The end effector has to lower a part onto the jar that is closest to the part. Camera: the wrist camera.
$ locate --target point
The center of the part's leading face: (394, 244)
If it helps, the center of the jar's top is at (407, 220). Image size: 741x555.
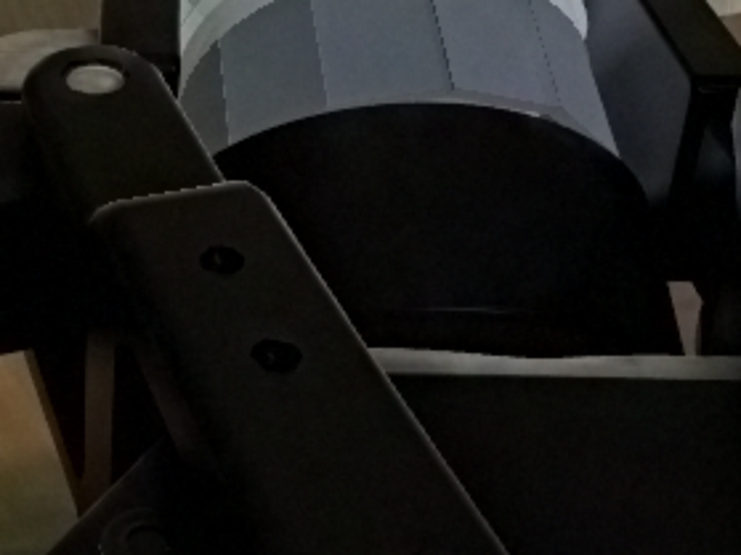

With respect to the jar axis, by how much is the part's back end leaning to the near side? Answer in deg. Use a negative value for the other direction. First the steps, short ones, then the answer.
Leading end at (394, 244)
10 mm back along its center line: (405, 342)
If it were straight, that would be at (412, 340)
The difference has a component of 0.8 px to the far side
At about 5.23 px/mm, that's 0.8 / 5.23 = 0.2 mm
Its back end leans asin(0.2 / 10) = 1° that way, so its leading end points to the near side
Answer: -1

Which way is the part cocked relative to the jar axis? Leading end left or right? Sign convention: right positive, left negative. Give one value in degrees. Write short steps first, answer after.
Leading end at (394, 244)
10 mm back along its center line: (405, 342)
If it were straight, that would be at (412, 340)
The difference has a component of 7.0 px left
At about 10.85 px/mm, that's 7.0 / 10.85 = 0.6 mm
Its back end leans asin(0.6 / 10) = 3° that way, so its leading end points right
Answer: 3
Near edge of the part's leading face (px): (365, 102)
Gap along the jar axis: 2.6 mm
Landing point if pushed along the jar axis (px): (389, 221)
